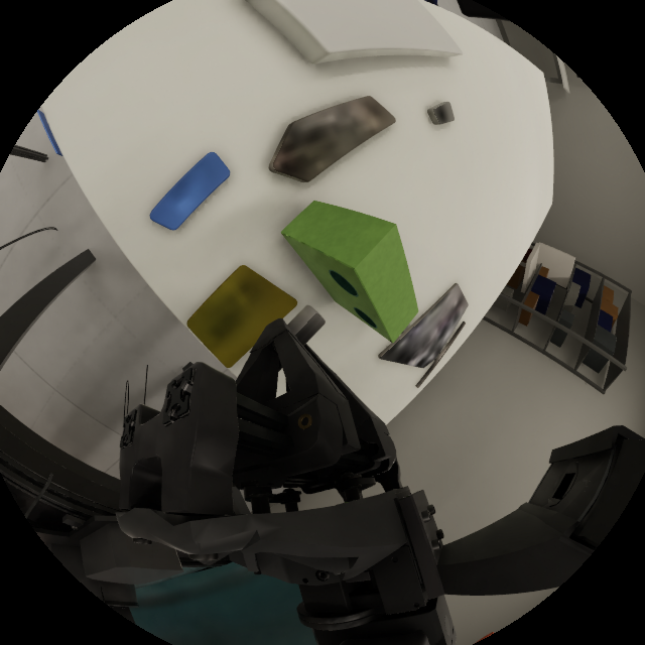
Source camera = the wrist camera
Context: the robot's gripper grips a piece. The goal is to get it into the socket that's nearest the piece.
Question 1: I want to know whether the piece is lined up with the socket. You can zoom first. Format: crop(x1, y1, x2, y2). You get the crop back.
crop(270, 250, 380, 360)
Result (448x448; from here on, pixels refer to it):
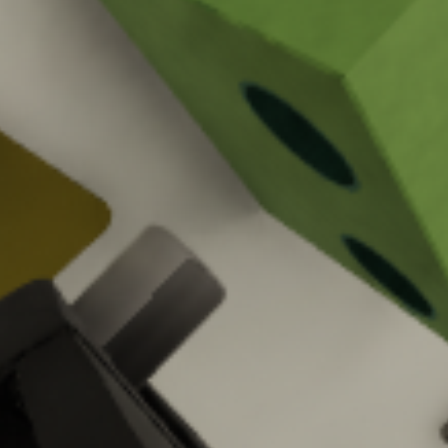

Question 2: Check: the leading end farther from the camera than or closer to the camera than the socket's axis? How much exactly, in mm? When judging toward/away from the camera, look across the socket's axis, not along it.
Can't tell exactly from this view: somewhere between 2.0 mm closer and 10.0 mm farther. I'd look again from closer, or from another side.
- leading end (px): [193, 255]
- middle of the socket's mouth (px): [299, 136]
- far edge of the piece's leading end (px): [191, 257]
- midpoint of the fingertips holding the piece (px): [69, 347]
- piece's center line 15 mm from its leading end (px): [122, 328]
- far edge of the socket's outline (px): [288, 148]
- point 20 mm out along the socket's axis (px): [209, 235]
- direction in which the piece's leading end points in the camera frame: [0.69, -0.72, 0.04]
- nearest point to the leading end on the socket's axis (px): [192, 253]
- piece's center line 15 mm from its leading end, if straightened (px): [125, 330]
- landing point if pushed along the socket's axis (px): [298, 140]
